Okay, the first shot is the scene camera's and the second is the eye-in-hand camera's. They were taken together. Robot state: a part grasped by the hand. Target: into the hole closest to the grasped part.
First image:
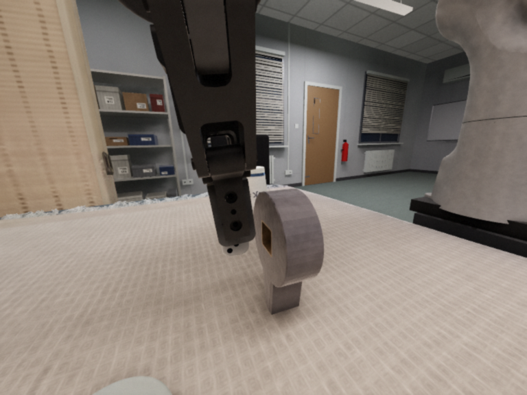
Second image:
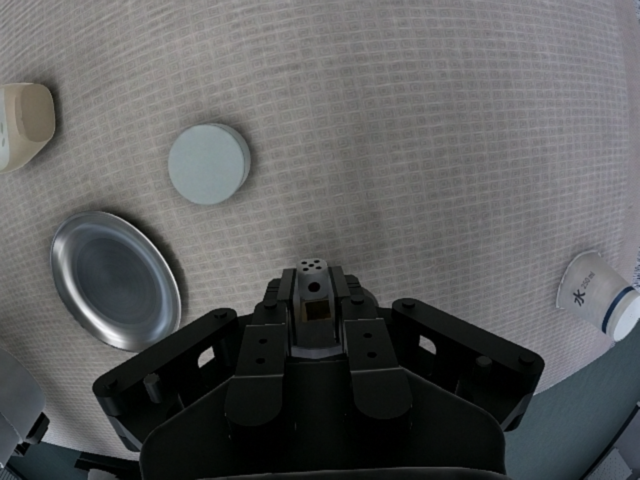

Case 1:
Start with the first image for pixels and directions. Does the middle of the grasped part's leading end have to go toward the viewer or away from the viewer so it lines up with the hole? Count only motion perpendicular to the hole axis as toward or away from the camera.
Away
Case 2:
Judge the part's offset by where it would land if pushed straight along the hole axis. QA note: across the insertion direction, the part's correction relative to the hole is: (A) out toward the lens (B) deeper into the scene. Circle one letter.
B
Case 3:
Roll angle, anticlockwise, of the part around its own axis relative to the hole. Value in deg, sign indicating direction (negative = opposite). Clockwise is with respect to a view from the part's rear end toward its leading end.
6
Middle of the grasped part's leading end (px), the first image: [247, 238]
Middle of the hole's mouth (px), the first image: [266, 237]
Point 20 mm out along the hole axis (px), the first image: [238, 242]
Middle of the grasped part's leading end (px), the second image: [313, 291]
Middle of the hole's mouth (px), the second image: [320, 309]
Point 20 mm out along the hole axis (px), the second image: [316, 279]
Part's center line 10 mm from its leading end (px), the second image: [312, 276]
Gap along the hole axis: 15 mm
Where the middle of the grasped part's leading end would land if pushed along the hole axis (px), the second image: [316, 313]
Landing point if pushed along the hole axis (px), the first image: [267, 234]
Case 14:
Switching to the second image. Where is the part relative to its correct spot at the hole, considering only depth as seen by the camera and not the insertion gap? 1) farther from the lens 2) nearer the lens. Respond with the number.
2
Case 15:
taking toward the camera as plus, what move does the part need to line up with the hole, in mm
-3 mm
